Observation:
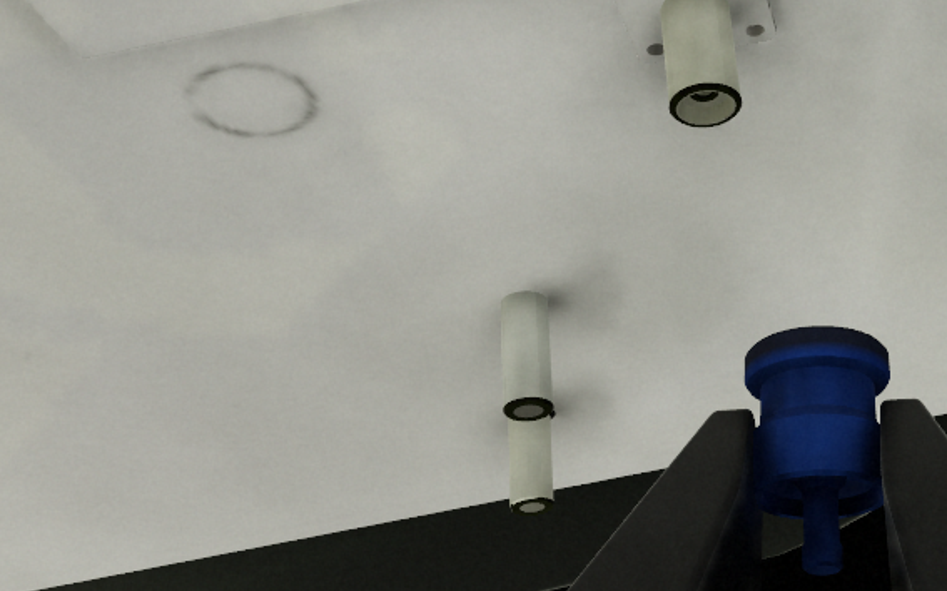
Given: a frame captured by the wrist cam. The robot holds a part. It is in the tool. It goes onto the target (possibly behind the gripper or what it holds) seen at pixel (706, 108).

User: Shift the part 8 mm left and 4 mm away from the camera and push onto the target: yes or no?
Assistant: No. Swing the part's rear end 6.9 deg right, pivoting on its leading end. Then make that move, and push it straight on.
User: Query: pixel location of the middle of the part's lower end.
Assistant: [816, 353]
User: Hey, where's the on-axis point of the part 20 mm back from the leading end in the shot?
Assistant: [821, 544]
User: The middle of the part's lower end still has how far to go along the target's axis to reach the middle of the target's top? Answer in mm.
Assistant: 36 mm
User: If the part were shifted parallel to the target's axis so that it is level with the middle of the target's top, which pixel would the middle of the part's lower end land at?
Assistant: [773, 79]
